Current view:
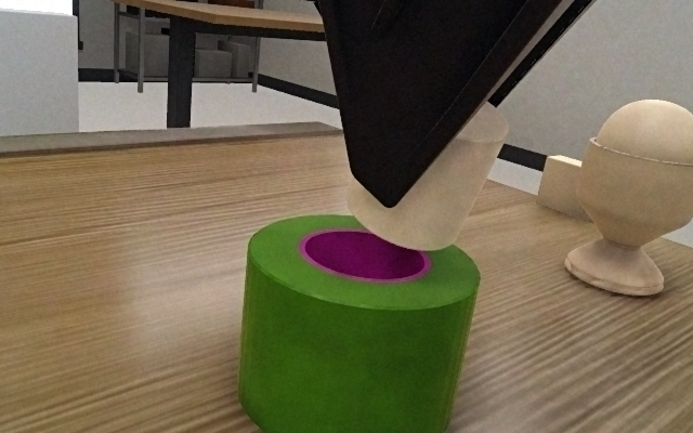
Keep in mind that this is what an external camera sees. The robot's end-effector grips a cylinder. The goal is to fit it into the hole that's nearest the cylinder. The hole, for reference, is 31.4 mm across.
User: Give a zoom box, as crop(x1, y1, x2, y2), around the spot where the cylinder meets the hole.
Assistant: crop(240, 50, 540, 350)
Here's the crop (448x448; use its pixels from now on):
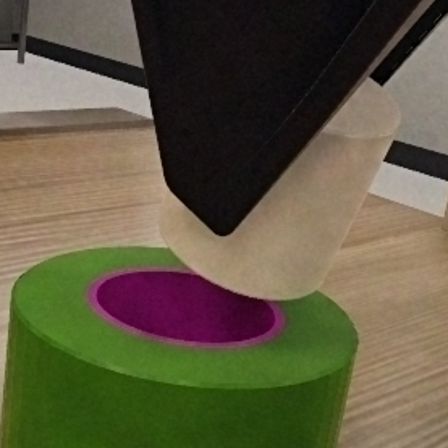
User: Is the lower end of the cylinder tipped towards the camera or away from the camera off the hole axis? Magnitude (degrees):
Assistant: 15° away
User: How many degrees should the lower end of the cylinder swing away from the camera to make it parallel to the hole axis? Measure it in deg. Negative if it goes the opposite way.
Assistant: -15
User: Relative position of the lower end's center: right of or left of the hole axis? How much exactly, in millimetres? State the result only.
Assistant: 8 mm right
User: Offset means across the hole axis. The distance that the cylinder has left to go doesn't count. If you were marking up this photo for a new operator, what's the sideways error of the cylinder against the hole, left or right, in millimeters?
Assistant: Right, 8 mm
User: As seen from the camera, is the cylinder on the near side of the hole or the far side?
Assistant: near
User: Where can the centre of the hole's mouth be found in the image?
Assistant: (185, 303)
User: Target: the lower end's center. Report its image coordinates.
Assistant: (241, 243)
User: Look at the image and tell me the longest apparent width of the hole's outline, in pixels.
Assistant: 180
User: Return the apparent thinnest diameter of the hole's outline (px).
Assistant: 66
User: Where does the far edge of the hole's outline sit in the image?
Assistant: (192, 273)
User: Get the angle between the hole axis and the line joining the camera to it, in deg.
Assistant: 68
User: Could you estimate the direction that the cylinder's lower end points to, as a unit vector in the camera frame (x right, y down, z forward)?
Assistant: [-0.28, 0.78, 0.56]
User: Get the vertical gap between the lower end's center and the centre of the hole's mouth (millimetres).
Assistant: 13
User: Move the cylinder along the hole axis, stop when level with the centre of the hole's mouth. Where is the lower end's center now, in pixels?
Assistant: (230, 316)
